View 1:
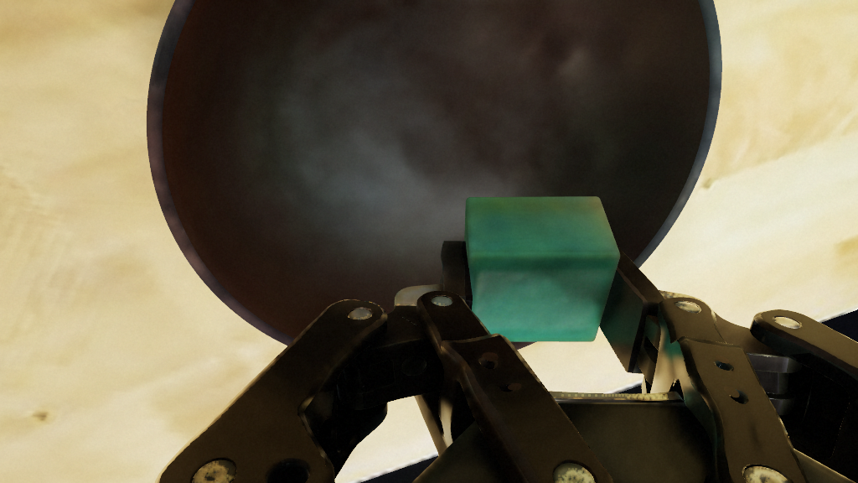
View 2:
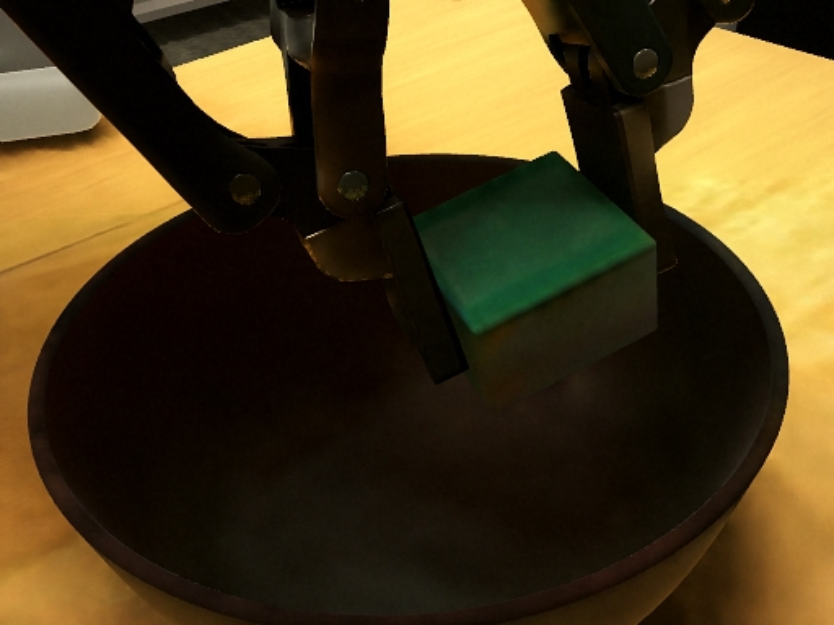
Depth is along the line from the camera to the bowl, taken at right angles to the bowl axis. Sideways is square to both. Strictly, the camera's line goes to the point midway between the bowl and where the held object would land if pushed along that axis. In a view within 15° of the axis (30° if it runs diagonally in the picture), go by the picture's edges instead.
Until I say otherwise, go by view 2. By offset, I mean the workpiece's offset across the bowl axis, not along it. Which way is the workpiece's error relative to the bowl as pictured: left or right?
Right
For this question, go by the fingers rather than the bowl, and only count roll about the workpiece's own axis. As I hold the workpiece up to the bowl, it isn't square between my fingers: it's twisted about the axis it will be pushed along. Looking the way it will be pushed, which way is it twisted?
Counterclockwise
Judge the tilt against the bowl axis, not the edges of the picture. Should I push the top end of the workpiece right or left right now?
Right
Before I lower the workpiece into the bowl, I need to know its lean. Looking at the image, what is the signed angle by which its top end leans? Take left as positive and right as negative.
8°
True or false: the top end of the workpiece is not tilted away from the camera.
True
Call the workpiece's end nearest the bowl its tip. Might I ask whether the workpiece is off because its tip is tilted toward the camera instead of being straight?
No
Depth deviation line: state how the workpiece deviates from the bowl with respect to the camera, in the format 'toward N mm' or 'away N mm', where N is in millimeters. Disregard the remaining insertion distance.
toward 11 mm
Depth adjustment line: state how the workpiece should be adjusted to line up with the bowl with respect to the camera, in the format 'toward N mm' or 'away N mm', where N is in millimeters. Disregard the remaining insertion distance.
away 11 mm
